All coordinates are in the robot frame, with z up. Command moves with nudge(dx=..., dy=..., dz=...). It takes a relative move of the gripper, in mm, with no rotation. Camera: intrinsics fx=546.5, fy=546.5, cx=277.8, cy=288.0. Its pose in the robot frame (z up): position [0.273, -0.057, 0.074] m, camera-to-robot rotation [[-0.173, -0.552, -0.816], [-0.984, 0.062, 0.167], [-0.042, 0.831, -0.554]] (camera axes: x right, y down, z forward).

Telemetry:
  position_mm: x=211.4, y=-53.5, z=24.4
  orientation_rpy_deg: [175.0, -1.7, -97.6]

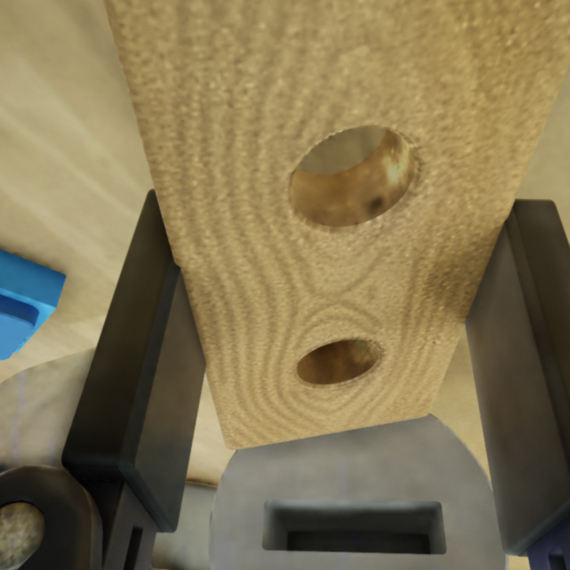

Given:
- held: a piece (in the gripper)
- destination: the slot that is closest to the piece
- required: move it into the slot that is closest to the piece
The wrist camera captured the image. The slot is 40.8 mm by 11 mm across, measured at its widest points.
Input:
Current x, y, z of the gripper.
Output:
x=211.4, y=-53.5, z=24.4
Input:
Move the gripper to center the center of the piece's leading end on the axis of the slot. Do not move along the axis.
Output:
nudge(dx=-0.1, dy=-3.6, dz=15.7)
